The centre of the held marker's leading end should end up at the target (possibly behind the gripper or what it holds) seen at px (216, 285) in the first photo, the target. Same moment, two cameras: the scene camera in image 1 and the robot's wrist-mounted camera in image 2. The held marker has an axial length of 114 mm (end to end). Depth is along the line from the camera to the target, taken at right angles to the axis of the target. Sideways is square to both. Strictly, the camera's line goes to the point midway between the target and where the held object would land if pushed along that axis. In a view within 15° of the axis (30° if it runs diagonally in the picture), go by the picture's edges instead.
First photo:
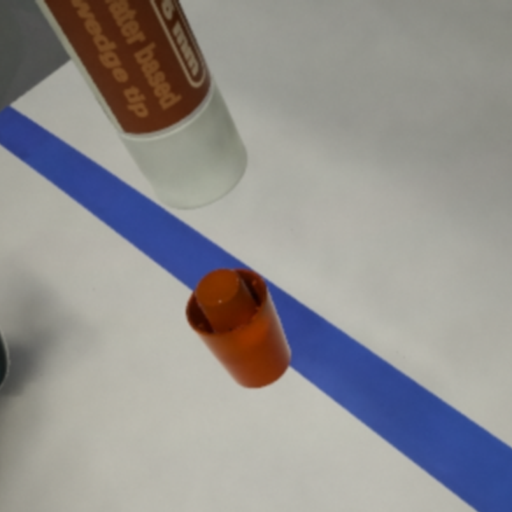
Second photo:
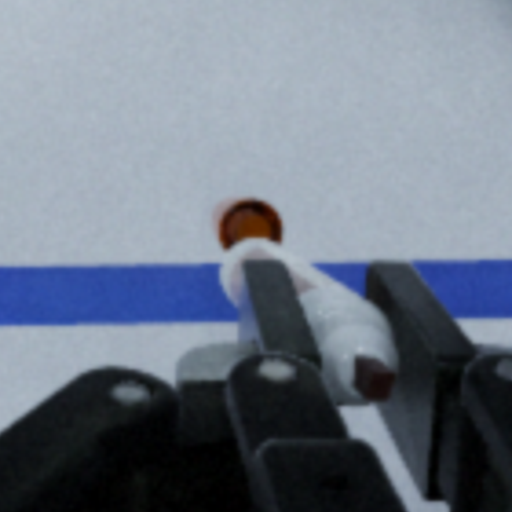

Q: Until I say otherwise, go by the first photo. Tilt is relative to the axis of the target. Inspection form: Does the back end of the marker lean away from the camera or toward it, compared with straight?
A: The back end leans 5° toward the camera.
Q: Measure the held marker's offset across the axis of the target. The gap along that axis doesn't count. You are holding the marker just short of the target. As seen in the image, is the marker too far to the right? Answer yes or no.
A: Yes
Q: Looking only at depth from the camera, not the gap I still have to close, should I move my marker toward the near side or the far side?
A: Toward the far side.
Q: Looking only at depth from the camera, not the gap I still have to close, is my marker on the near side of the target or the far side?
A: It's on the near side.
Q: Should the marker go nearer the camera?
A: No
